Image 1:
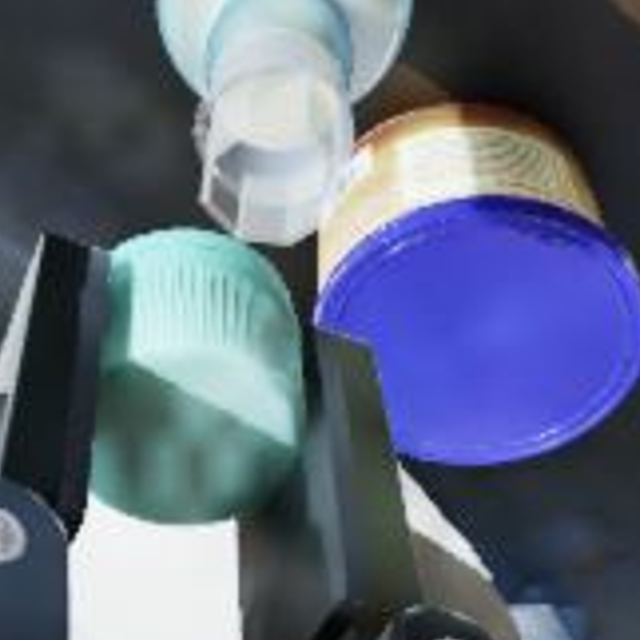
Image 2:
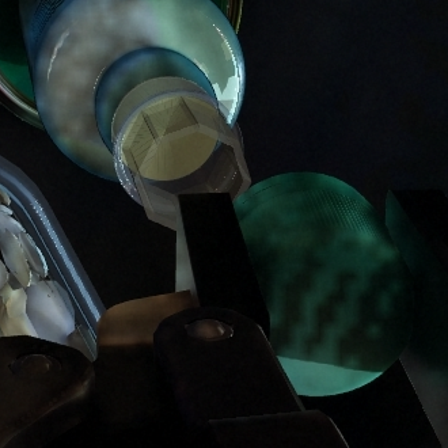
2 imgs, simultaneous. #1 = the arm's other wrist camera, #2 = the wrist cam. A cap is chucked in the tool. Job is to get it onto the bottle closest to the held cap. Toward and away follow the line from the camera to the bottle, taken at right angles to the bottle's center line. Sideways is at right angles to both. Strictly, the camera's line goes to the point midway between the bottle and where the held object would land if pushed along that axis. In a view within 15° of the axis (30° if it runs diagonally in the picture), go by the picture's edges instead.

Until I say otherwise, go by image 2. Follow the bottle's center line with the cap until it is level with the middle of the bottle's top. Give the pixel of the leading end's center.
[244, 172]
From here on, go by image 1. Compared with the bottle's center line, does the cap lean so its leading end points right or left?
left
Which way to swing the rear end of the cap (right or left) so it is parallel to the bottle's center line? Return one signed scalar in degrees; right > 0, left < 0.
-5
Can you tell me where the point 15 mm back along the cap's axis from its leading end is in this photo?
[182, 406]
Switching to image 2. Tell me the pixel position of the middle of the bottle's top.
[193, 180]
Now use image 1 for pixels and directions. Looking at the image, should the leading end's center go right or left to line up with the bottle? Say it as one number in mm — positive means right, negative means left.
9.0
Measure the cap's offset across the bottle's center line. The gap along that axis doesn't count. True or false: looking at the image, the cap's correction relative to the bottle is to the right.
True
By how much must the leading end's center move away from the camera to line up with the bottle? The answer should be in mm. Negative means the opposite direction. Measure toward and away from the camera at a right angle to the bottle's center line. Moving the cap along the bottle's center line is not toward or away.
1.8
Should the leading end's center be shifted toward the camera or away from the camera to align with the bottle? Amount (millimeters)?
1.8 mm away
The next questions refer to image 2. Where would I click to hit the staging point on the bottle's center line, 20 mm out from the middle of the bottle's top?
[215, 222]
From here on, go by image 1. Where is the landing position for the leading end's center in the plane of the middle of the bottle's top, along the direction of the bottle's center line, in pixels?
[208, 168]
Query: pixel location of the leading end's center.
[184, 319]
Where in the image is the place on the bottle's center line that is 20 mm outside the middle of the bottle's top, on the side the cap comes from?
[265, 267]
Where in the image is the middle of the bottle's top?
[270, 186]
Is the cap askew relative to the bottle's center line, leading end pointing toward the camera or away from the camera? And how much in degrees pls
1° away
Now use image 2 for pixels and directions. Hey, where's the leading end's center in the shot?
[296, 249]
